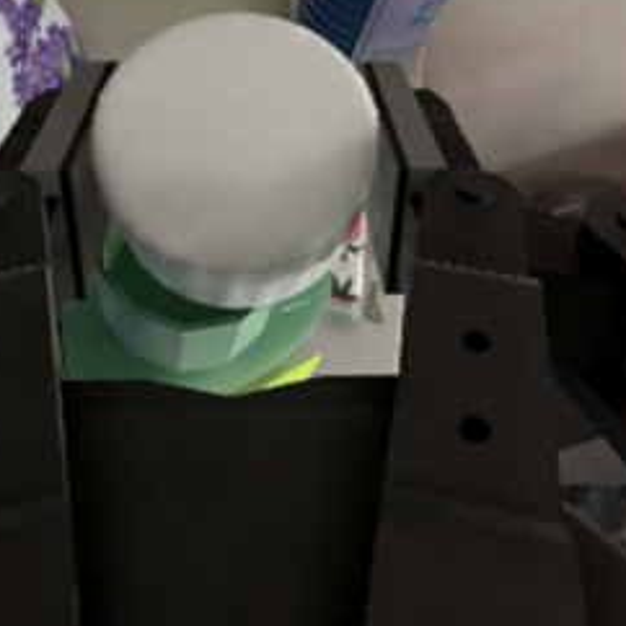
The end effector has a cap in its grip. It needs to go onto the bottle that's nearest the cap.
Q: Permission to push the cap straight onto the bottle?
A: No. Tilt the cap's back end 4 degrees to the right and 11 degrees further from the camera, pivoting on its lower end. Shift the cap 7.0 mm to the left and 5.6 mm nearer to the camera. Then slide it straight on.
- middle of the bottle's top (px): [195, 229]
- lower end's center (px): [239, 193]
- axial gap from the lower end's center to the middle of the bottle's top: 6.2 mm
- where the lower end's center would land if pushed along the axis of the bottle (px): [236, 207]
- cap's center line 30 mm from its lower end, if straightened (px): [258, 106]
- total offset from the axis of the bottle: 9.0 mm
